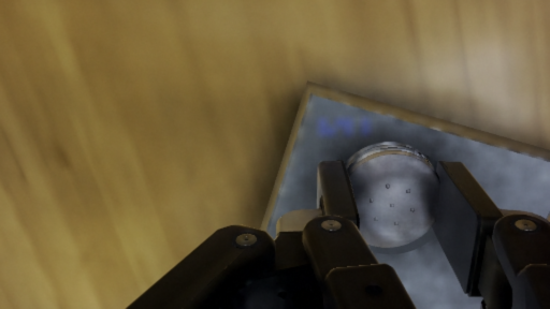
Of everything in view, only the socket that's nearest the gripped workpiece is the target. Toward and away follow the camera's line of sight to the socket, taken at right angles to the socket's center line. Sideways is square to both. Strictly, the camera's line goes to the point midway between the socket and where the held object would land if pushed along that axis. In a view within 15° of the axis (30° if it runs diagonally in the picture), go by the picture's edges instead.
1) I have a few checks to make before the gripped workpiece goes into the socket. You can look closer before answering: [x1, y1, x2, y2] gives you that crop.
[240, 49, 500, 309]
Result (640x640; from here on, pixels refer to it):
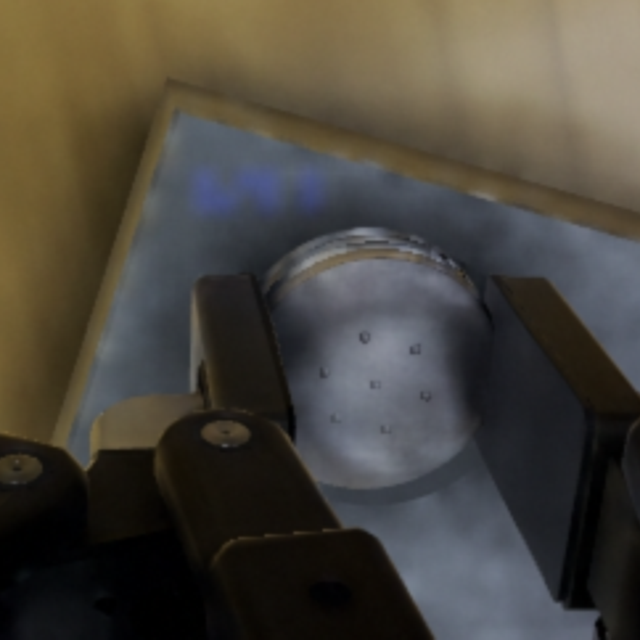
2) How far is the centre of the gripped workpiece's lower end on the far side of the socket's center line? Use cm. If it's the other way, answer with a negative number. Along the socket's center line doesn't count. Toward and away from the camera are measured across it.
-0.76
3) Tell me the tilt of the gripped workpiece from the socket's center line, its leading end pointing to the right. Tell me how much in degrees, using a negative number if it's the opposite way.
1
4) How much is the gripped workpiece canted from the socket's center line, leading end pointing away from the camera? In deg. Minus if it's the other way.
0
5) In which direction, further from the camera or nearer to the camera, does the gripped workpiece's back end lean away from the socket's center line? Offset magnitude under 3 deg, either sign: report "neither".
neither
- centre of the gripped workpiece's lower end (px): (359, 345)
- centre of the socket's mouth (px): (382, 379)
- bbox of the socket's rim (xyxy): [240, 245, 526, 504]
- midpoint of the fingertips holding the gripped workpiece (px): (364, 341)
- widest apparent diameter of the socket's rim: 291 px
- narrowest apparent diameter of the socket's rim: 254 px
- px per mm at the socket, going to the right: 8.0
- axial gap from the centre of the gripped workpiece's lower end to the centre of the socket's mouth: 0.40 cm
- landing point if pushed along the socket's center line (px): (353, 332)
